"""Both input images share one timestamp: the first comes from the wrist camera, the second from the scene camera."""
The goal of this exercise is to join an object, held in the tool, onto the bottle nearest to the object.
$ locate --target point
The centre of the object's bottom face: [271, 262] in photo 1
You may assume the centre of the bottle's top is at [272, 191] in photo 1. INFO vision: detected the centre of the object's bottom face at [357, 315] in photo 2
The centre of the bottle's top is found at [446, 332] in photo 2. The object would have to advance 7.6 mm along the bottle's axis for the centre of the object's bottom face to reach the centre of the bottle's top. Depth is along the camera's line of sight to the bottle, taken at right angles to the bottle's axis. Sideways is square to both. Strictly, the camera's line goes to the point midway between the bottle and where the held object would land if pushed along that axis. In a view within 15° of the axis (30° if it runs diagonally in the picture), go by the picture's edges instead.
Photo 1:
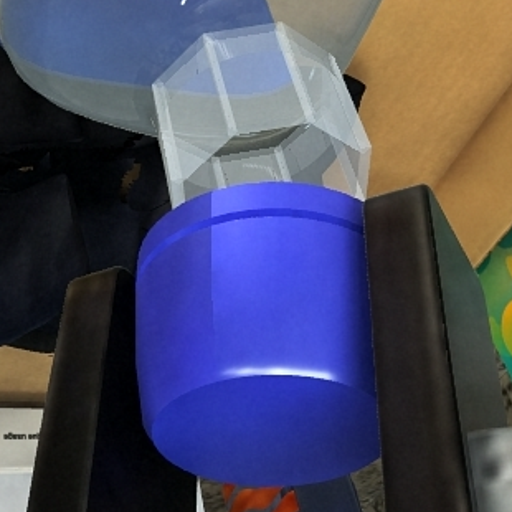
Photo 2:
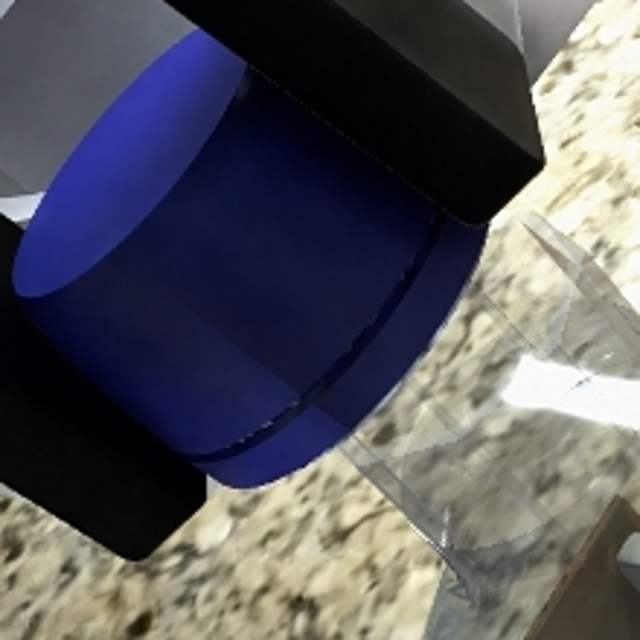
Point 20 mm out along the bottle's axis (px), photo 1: [313, 330]
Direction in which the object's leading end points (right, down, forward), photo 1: [0.00, -0.72, 0.69]
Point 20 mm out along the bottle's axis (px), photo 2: [292, 166]
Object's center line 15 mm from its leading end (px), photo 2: [204, 202]
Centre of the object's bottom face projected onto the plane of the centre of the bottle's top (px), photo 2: [415, 375]
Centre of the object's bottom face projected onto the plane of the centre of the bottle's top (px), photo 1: [257, 214]

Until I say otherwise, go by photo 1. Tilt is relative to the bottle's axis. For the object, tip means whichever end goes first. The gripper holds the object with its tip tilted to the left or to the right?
The tip is tilted to the right.

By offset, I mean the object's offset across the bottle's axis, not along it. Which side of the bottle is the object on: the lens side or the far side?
the far side

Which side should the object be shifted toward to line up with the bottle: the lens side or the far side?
the lens side

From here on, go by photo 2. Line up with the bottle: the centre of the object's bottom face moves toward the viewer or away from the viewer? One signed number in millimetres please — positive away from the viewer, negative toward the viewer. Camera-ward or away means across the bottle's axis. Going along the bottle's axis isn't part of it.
+1.6

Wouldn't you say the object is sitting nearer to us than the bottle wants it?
Yes

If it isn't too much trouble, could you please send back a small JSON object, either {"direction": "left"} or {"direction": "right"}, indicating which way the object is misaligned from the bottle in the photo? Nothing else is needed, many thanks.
{"direction": "left"}
